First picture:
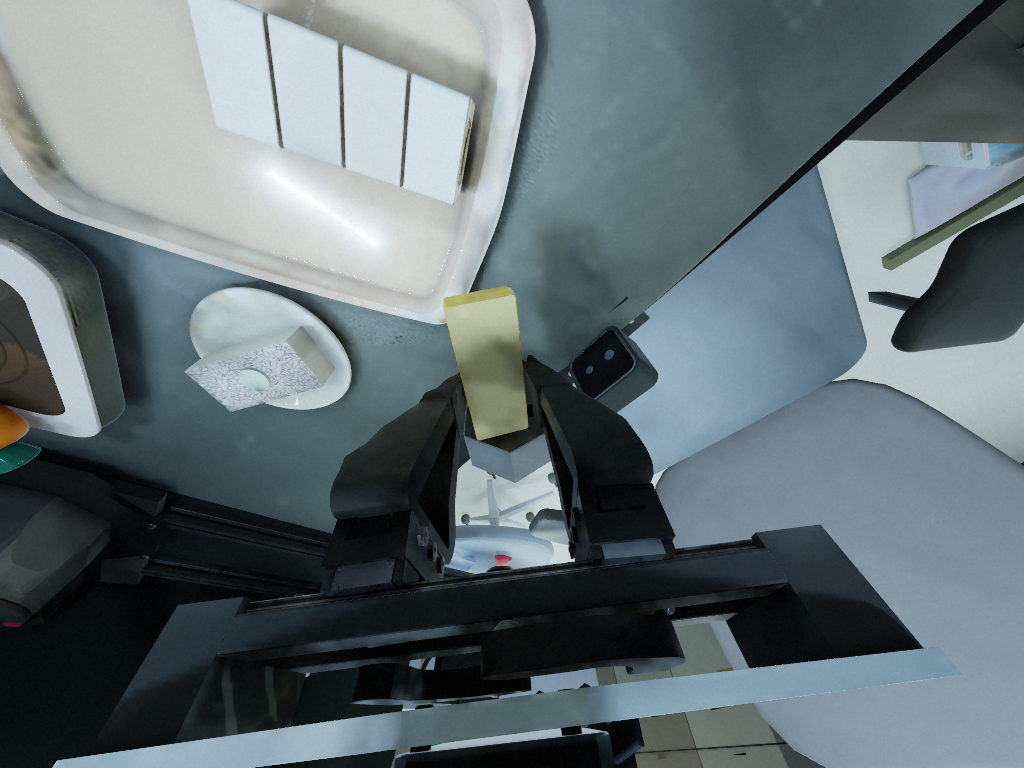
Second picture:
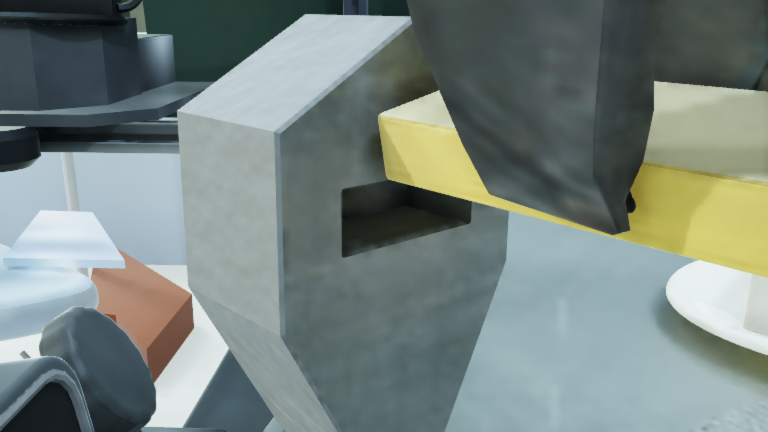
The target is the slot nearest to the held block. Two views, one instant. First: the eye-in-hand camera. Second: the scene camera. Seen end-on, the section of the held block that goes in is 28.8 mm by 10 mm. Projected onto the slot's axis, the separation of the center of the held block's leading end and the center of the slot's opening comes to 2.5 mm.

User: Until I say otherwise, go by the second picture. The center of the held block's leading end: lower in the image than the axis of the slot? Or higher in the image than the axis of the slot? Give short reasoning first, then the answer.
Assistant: Leading end at [443, 119], slot at [411, 207]
Gap along the axis ≈ 2.5 mm
Pushed straight in, it lands at [432, 117]
Its miss has a component of 92.2 px toward the top of the picture
Scale that way ≈ 6.2 px/mm
Offset = 92.2 / 6.2 = 14.9 mm
=> Higher
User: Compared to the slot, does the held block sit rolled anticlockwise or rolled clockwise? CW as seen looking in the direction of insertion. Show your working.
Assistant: Across its leading end, its midline runs from [440, 88] to [446, 149]
Matched to the slot, that would run from [444, 87] to [442, 150]
So it's rolled about 12° anticlockwise
=> Anticlockwise
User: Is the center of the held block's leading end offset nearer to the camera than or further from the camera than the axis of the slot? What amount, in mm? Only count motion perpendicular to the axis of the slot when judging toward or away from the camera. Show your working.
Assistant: The second picture: leading end at [443, 119], slot at [411, 207]
The first picture: leading end at [501, 428], slot at [508, 412]
Let g be the gap along the axis, d the offset away from the second picture's camera, and s the offset downward in the second picture
s ≈ -14.9 mm
In the second picture it looks 1.1 mm out along the axis: 0.73 g + 0.68 d + 0.06 s = 1.1
In the first picture it looks -5.2 mm across the axis (right is positive): -0.94 d + 0.34 s = -5.2
Solving: g = 2.6 mm, d = 0.1 mm
=> 0.1 mm further
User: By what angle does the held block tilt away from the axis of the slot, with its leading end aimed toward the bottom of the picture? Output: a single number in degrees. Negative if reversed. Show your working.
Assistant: Leading end at [443, 119]
30 mm back along its center line: [611, 147]
If it were straight, that would be at [611, 145]
The difference has a component of 2.0 px toward the bottom of the picture
At about 7.71 px/mm, that's 2.0 / 7.71 = 0.3 mm
Its tail end leans asin(0.3 / 30) = 1° that way, so its leading end points toward the top of the picture
=> -1
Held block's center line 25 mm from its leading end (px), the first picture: [495, 394]
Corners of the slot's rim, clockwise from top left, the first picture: [484, 408], [532, 403], [534, 416], [483, 421]
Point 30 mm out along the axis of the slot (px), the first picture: [502, 372]
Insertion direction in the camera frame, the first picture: [0.10, 0.77, 0.63]
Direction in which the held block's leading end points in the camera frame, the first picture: [0.10, 0.77, 0.63]
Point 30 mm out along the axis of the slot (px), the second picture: [568, 251]
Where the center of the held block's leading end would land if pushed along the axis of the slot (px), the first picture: [502, 431]
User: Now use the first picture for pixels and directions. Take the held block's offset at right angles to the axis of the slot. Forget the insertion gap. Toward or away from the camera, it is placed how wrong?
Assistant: Too much toward the camera
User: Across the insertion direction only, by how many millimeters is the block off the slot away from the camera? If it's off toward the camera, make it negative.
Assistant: -13.8 mm
